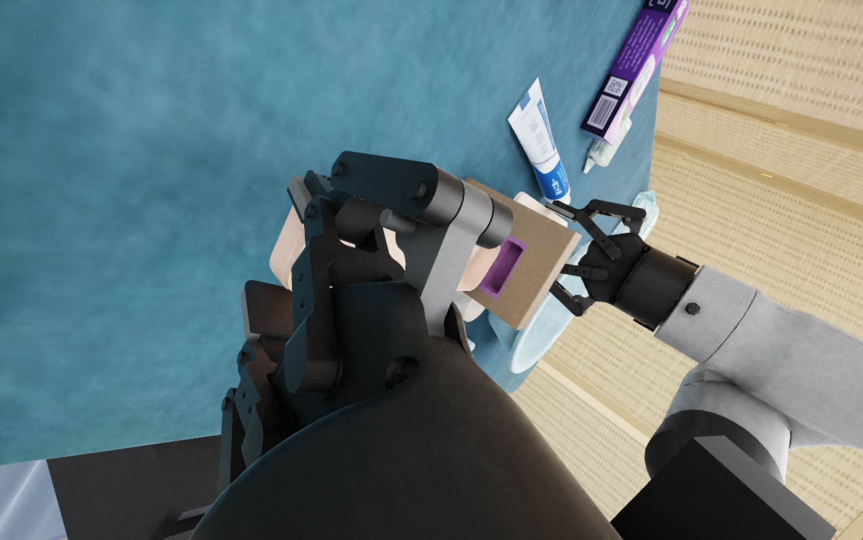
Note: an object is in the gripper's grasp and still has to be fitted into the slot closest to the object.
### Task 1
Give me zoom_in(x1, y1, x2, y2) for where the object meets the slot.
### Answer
zoom_in(350, 150, 590, 390)
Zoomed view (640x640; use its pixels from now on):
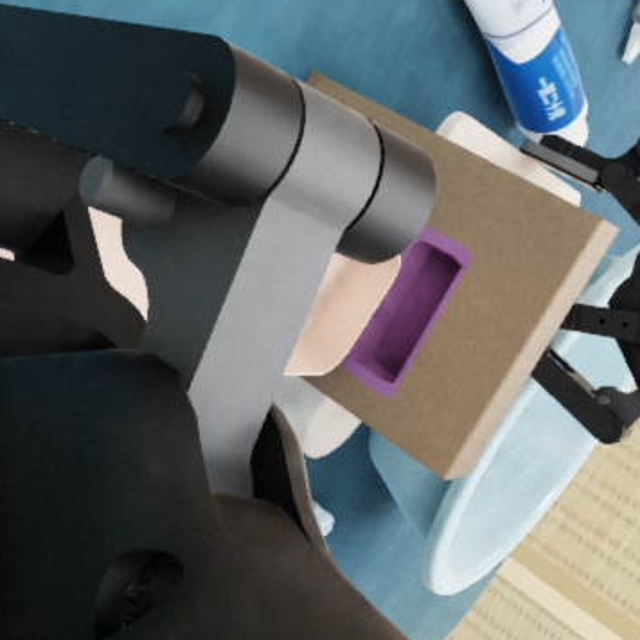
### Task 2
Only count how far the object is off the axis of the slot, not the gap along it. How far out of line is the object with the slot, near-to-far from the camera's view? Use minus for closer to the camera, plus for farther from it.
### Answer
+5 mm
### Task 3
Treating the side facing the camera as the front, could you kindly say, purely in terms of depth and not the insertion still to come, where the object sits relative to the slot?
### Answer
Behind it
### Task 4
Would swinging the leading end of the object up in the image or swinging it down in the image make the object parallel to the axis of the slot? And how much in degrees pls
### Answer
Down, 1°
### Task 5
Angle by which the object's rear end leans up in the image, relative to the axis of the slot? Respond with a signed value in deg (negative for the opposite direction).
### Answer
-1
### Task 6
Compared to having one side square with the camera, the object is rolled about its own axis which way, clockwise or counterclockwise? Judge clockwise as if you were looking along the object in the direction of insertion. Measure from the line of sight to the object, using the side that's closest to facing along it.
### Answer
Clockwise
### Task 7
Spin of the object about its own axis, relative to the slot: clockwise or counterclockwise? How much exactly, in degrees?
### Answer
Clockwise, 4°
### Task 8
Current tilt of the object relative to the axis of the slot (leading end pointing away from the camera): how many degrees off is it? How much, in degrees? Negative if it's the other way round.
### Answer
0
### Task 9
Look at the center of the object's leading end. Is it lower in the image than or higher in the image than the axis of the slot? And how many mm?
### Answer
0 mm
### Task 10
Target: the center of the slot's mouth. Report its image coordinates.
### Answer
[404, 311]
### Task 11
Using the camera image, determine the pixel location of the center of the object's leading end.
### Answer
[352, 301]
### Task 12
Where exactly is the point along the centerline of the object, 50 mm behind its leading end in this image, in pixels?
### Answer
[278, 293]
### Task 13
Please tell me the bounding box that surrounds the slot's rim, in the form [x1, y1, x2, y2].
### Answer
[349, 236, 463, 386]
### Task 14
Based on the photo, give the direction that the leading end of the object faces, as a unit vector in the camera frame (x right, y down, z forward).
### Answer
[0.55, 0.04, 0.83]
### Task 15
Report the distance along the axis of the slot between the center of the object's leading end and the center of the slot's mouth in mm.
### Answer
32 mm
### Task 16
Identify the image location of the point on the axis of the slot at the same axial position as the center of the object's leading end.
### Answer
[366, 305]
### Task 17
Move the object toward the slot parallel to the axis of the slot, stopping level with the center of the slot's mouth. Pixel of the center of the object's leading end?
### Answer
[391, 308]
